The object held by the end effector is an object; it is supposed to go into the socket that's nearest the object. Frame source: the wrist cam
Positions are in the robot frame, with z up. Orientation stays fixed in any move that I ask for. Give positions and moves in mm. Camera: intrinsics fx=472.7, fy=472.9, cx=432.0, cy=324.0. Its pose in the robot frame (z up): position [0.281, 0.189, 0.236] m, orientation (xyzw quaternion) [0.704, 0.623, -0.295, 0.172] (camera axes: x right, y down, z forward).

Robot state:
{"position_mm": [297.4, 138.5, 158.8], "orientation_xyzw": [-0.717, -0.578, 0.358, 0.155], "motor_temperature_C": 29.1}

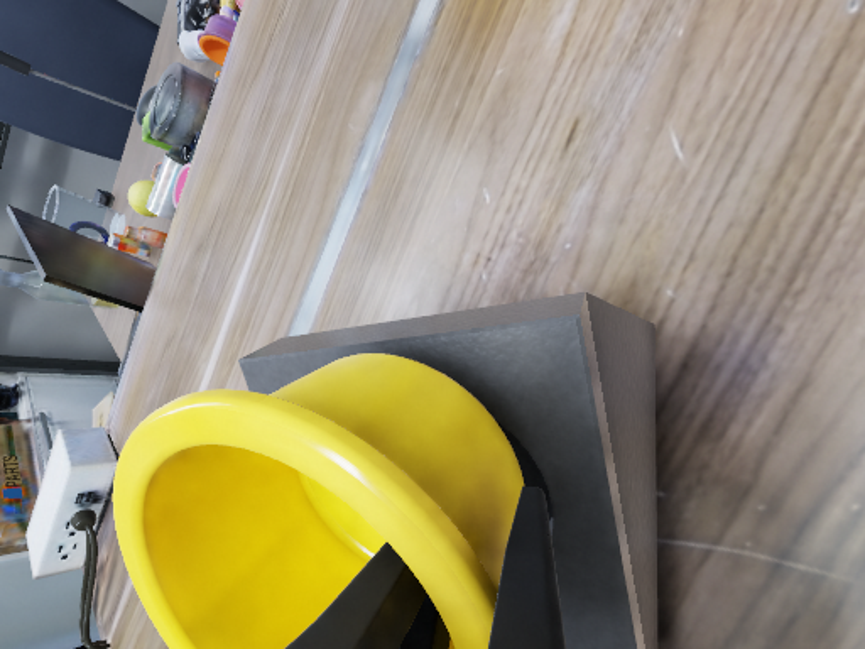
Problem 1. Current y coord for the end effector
138.5
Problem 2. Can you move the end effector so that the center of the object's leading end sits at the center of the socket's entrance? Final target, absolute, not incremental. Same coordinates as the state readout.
[307.9, 132.3, 138.7]
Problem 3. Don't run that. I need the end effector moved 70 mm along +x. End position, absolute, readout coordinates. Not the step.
[367.4, 138.5, 158.8]
